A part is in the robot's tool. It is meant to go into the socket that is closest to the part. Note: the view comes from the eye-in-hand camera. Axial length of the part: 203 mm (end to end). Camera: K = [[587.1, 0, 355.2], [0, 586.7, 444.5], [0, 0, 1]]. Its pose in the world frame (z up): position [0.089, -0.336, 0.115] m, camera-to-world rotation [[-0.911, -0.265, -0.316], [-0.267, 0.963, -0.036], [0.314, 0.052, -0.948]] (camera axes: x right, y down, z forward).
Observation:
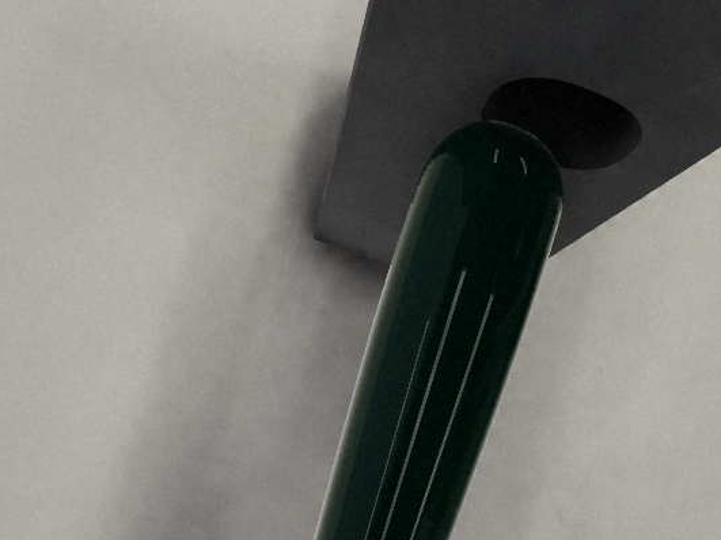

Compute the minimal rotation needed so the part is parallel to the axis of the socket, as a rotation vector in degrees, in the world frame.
[4, 0, 1]
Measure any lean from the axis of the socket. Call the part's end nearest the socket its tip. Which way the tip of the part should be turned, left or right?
It should be turned to the left.
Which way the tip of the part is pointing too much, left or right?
It points too much to the right.
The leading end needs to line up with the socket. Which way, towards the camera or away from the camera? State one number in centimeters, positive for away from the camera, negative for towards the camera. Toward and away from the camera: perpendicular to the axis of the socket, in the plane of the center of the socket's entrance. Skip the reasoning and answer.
+0.20
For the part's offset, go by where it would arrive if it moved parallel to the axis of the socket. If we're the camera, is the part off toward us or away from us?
toward us
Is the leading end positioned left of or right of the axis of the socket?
Left
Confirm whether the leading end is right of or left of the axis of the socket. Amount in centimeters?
0.49 cm left
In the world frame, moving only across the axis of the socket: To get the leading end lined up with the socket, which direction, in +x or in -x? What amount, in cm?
0.53 cm -x
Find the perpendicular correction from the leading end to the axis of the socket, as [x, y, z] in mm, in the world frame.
[-5.3, 0.0, 0.5]
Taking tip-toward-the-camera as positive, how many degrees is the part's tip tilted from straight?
3 degrees
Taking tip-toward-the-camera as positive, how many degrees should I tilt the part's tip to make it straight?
-3 degrees
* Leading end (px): (509,132)
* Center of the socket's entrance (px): (558,128)
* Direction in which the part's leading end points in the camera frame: [0.30, -0.95, -0.02]
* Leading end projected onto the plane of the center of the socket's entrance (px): (516,108)
